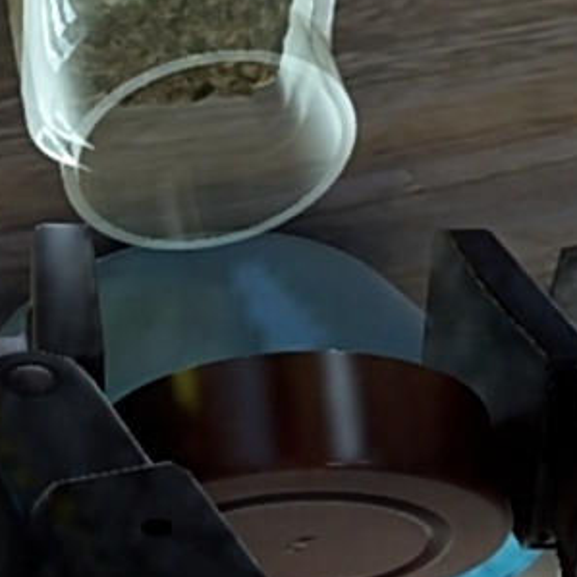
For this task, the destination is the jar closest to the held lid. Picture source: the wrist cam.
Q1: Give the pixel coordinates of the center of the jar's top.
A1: x=209, y=157

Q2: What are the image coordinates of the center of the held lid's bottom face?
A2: x=285, y=439

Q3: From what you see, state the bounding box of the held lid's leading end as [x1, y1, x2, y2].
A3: [90, 349, 489, 510]

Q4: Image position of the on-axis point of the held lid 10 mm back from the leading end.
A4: x=296, y=526

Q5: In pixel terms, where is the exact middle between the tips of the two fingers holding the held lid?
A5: x=253, y=284

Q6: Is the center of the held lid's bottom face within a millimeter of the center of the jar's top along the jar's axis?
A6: no

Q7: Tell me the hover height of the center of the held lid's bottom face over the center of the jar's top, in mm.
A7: 37.7 mm

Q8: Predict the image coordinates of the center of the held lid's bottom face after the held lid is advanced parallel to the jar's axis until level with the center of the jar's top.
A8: x=214, y=186

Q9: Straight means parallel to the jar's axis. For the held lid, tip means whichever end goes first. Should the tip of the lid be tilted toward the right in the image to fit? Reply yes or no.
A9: no

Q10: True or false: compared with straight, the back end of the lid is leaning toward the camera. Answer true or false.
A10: false

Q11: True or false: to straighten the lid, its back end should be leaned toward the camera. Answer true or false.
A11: true

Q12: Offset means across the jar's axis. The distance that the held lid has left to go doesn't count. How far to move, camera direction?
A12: 6.1 mm toward the camera.

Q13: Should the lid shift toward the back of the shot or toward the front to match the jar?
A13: Toward the front
